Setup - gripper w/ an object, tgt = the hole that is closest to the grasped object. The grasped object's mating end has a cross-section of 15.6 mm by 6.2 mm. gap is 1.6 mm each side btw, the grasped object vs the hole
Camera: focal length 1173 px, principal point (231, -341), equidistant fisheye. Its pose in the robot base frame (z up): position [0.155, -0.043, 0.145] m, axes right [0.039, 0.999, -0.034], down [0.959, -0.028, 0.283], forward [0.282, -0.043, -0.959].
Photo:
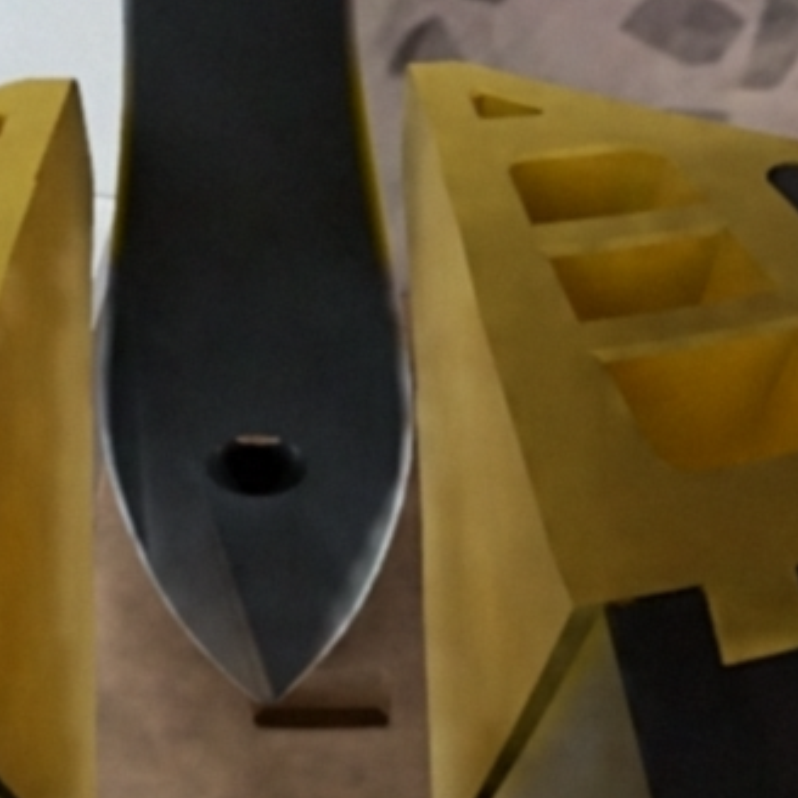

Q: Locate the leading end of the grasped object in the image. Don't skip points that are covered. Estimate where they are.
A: (267, 690)
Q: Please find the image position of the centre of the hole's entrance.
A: (322, 698)
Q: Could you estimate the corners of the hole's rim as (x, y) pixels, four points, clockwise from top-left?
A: (249, 668), (395, 667), (397, 727), (246, 728)
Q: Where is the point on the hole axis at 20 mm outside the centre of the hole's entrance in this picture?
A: (325, 638)
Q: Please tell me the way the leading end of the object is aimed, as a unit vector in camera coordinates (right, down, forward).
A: [0.04, 0.99, 0.17]
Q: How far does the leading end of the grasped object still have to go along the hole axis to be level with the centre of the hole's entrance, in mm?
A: 5.1 mm
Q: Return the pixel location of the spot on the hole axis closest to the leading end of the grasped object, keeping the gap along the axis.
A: (323, 684)
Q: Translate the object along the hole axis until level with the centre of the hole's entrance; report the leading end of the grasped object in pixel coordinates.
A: (268, 704)
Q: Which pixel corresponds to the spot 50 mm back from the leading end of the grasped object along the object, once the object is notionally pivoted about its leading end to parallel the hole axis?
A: (258, 499)
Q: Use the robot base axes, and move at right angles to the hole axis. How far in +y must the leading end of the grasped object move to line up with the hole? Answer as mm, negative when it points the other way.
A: +6.8
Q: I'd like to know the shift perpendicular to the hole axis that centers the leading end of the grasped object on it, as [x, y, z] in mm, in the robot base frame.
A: [0.0, 6.8, -0.8]
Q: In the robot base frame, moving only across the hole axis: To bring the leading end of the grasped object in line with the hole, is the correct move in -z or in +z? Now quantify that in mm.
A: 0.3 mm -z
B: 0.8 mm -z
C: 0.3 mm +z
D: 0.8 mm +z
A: B
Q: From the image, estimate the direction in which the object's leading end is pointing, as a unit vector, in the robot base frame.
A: [0.99, 0.00, 0.12]
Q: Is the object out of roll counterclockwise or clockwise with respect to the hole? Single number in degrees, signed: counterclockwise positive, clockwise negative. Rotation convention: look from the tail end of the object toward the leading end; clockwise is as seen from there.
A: +1
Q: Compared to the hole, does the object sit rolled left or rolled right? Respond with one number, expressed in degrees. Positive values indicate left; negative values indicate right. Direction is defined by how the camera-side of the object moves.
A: -1
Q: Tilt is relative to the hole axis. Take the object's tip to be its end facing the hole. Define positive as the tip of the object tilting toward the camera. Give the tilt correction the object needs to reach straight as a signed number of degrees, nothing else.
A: -7
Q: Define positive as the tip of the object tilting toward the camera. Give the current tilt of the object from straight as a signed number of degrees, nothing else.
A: 7
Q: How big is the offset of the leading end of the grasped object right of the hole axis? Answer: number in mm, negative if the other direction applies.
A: -6.8
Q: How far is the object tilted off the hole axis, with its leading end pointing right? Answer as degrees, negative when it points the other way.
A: 0
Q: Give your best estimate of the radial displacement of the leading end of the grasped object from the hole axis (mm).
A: 6.9 mm
